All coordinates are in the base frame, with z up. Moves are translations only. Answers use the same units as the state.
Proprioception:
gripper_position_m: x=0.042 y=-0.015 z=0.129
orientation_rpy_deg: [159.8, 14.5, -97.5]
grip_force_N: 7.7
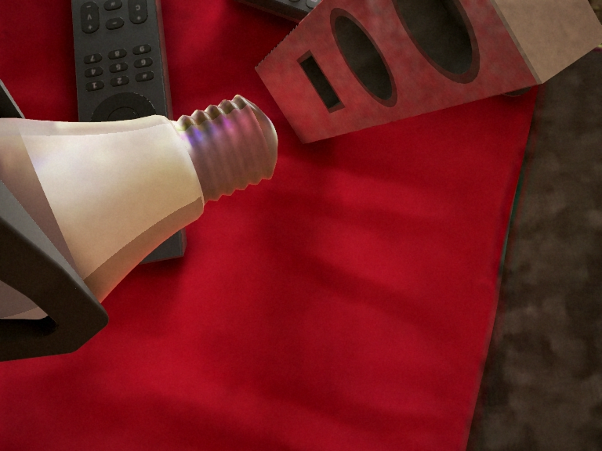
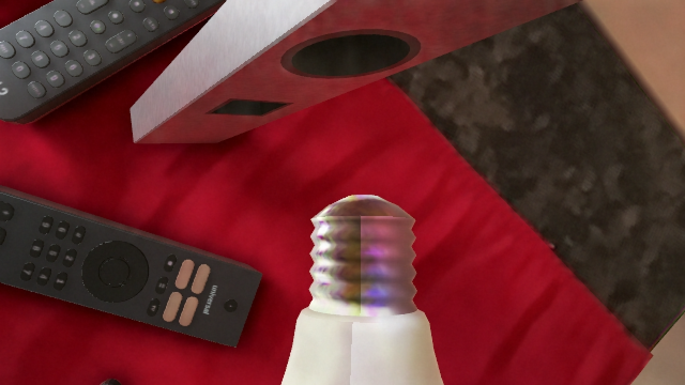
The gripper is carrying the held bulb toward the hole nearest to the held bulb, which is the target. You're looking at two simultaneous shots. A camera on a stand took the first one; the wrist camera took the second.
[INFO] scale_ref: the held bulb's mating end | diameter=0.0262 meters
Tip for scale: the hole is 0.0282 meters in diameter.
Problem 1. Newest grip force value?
7.7 N
